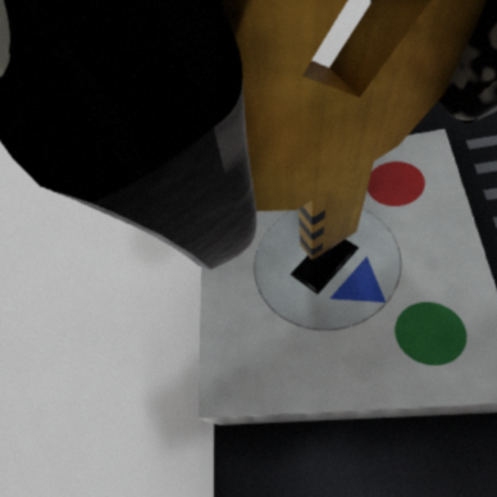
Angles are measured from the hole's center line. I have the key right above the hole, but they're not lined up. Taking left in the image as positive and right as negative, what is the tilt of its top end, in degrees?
-3°
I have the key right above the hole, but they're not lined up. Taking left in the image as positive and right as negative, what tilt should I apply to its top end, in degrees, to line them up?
3°
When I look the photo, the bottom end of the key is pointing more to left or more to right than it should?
left
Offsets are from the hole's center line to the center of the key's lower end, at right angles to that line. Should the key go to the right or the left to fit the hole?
It should go to the left.
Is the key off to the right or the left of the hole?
It's off to the right.
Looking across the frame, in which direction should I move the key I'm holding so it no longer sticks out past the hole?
To the left.
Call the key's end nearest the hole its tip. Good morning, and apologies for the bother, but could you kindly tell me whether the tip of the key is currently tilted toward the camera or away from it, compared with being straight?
Away
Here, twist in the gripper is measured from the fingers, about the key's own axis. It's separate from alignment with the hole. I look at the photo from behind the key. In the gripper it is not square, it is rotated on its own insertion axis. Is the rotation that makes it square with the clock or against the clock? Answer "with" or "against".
with
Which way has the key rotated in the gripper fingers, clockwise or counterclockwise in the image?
Counterclockwise
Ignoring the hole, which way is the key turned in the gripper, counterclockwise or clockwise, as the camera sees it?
It's turned counterclockwise in the gripper.
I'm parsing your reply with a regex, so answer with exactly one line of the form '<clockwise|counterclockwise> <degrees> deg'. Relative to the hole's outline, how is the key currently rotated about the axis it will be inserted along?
clockwise 16 deg
